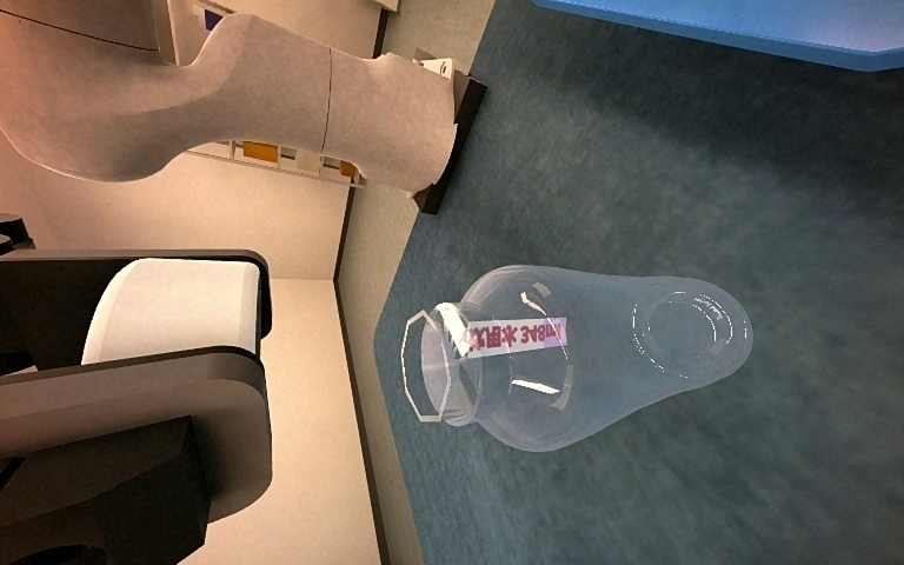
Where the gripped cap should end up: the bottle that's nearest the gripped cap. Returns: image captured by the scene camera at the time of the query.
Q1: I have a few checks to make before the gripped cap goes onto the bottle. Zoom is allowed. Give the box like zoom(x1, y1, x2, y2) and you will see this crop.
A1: zoom(200, 180, 550, 530)
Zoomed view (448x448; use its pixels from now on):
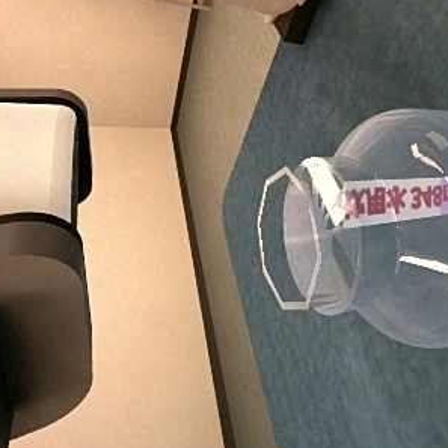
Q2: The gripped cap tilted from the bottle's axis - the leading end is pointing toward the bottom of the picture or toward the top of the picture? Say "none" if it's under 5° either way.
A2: none
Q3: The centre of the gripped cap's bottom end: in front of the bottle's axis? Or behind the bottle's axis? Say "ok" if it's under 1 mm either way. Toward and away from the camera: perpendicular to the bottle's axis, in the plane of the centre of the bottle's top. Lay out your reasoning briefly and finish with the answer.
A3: Leading end at [74, 225], bottle at [284, 237]
Gap along the axis ≈ 37.2 mm
Pushed straight on, it lands at [294, 205]
Its miss has a component of 13.3 px toward the viewer
Scale that way ≈ 2.12 px/mm
Offset = 13.3 / 2.12 = 6.3 mm
=> In front
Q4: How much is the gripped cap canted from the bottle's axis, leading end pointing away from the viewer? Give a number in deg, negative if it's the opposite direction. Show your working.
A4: If it were straight, the gripped cap would be seen about 92° from end-on
It's seen about 92° from end-on
Its rear end leans 92 - 92 = 0°
=> 0
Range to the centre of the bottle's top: 8.2 cm
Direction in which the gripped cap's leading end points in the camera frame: [0.84, 0.01, 0.54]
